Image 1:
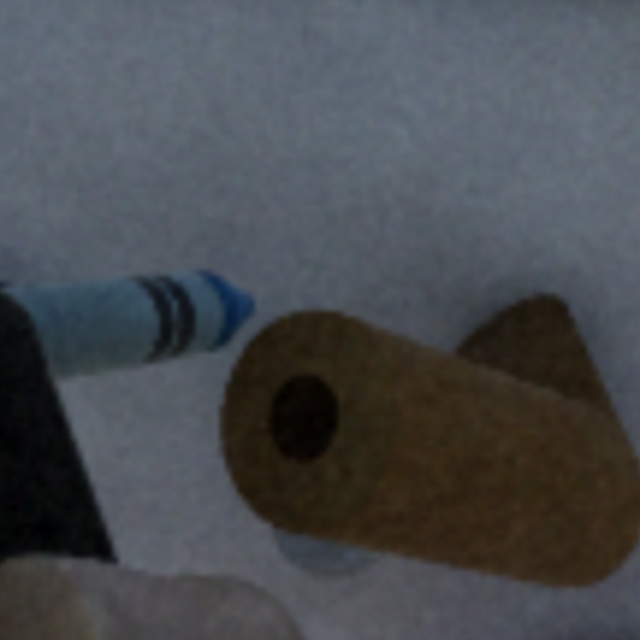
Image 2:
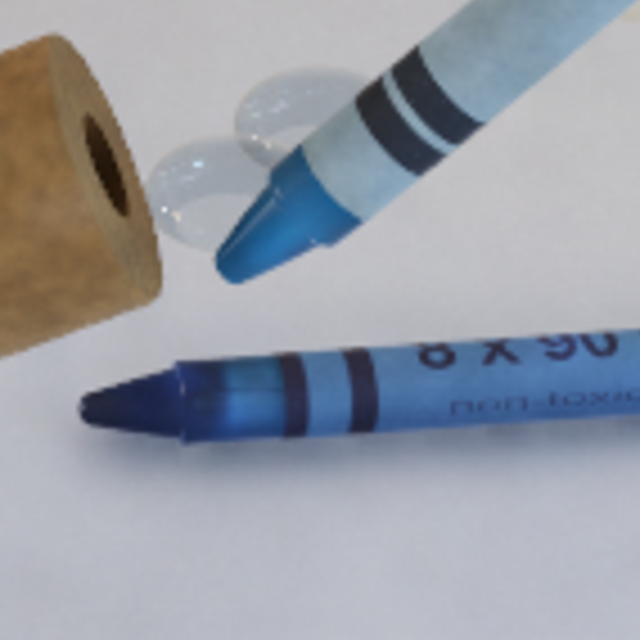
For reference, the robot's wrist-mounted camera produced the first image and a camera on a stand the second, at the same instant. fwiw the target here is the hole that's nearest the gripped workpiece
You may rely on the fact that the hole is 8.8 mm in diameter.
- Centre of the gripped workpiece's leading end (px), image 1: [244, 305]
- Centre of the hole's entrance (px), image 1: [303, 417]
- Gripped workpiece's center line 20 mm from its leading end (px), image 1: [147, 319]
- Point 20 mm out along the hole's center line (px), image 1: [172, 379]
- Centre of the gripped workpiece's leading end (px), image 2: [221, 274]
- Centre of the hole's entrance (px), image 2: [106, 165]
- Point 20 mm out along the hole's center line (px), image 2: [343, 75]
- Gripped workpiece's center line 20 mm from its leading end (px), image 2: [409, 119]
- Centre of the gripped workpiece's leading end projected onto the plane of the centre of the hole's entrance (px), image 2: [164, 295]
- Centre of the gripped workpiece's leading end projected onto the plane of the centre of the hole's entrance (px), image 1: [273, 315]
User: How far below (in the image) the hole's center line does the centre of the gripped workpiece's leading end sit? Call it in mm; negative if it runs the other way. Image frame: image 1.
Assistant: -9
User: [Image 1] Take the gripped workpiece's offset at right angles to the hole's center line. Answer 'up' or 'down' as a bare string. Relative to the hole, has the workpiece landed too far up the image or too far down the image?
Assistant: up
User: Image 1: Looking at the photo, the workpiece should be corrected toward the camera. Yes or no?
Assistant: Yes
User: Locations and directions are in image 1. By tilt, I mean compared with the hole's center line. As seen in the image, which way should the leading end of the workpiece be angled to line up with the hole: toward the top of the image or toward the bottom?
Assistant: bottom
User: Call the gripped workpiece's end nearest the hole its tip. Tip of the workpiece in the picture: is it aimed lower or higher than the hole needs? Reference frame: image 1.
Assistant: higher
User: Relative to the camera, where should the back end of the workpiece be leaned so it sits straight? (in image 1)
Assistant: Away from the camera
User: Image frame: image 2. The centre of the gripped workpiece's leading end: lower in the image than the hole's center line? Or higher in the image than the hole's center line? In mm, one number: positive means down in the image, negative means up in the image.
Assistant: 11
